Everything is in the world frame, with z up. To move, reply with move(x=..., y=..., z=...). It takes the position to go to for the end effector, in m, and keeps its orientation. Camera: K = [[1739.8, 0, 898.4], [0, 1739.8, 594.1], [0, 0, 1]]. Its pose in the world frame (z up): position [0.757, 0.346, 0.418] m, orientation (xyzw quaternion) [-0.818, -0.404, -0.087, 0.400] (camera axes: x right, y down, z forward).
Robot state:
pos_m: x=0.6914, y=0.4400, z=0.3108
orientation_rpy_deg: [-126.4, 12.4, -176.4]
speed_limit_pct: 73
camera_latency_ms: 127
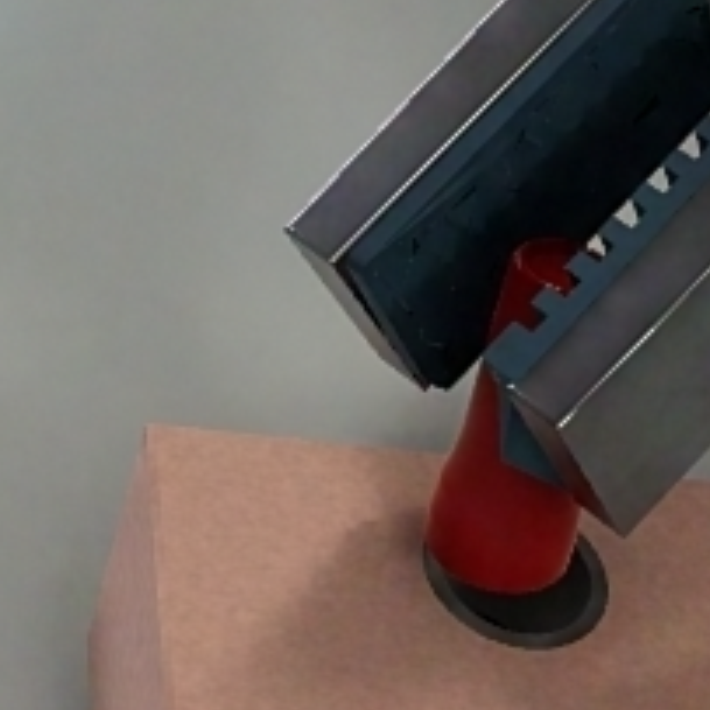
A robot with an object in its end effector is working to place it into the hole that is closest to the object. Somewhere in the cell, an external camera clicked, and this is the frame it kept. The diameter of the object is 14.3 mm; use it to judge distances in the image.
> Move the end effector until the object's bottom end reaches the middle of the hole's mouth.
move(x=0.6935, y=0.4421, z=0.3081)

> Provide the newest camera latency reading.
127 ms
